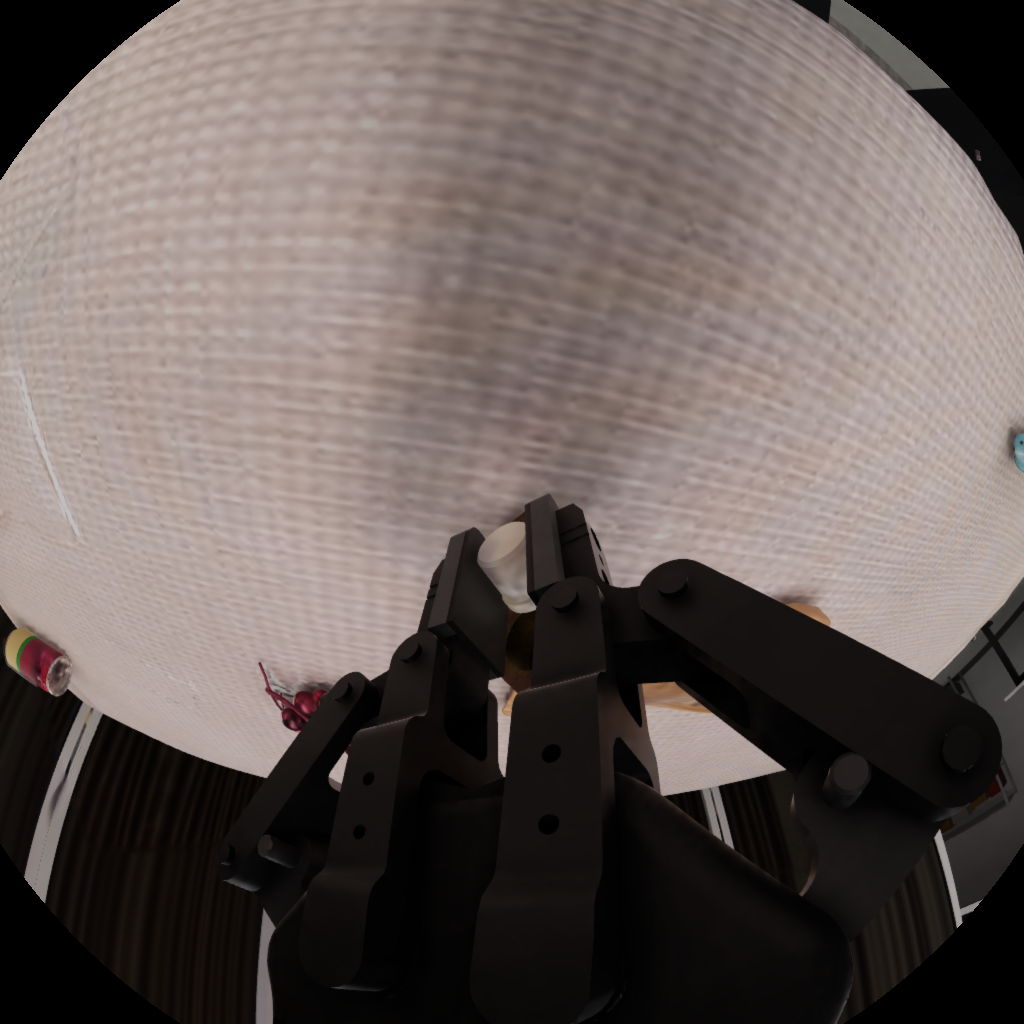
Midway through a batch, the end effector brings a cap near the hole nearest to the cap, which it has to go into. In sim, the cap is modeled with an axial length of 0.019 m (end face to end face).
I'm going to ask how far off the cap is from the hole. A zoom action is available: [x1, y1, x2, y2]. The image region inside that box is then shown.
[430, 480, 670, 720]
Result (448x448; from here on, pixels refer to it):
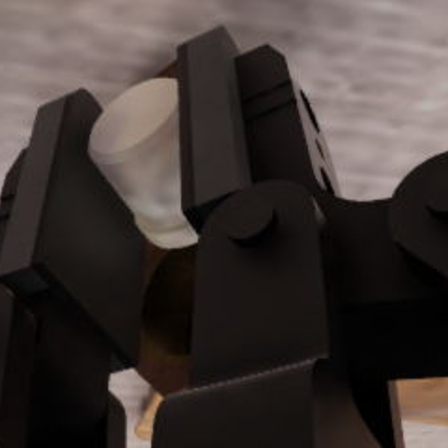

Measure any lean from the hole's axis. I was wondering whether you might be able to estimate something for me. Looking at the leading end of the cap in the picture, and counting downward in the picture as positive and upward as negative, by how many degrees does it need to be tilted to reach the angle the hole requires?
-15°

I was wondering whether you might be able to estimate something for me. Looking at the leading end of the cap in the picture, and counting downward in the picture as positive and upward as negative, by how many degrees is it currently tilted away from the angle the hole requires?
+15°

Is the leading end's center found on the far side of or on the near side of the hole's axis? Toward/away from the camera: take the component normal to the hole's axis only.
near side
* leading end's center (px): (195, 204)
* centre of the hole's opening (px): (193, 291)
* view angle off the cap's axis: 54°
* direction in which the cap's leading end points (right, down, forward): [0.48, 0.76, 0.44]
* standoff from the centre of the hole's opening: 0.0117 m
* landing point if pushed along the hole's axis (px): (241, 240)
